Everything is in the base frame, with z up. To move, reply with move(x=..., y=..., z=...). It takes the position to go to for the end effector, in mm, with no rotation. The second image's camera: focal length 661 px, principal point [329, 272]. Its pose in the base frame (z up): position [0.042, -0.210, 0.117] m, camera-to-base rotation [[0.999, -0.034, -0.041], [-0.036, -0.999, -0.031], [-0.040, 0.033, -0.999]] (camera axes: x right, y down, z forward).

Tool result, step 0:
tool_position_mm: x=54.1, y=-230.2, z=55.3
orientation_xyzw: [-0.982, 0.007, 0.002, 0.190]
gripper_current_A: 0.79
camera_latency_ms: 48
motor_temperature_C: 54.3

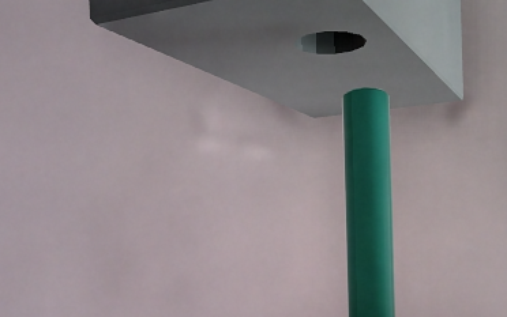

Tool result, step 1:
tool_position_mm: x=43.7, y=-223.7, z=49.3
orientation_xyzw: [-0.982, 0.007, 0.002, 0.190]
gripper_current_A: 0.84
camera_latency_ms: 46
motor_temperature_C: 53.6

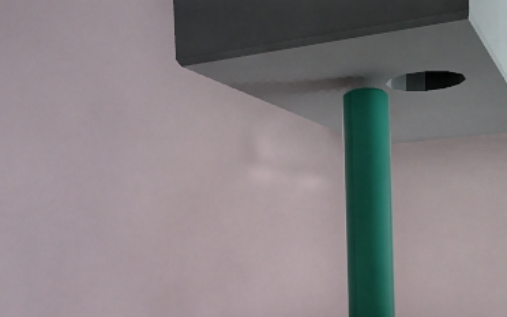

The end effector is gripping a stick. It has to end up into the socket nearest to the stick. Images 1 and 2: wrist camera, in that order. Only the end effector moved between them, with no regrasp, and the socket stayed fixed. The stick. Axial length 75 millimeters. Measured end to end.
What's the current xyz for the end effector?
x=43.7, y=-223.7, z=49.3

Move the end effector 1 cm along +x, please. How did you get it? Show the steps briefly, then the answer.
Now at x=43.7, y=-223.7, z=49.3
Move by x=10.0, y=0.0, z=0.0
x: 43.7 + 10.0 = 53.7
y: -223.7 + 0.0 = -223.7
z: 49.3 + 0.0 = 49.3
=> move(x=53.7, y=-223.7, z=49.3)

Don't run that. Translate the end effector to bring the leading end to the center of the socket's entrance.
move(x=50.4, y=-222.2, z=47.3)
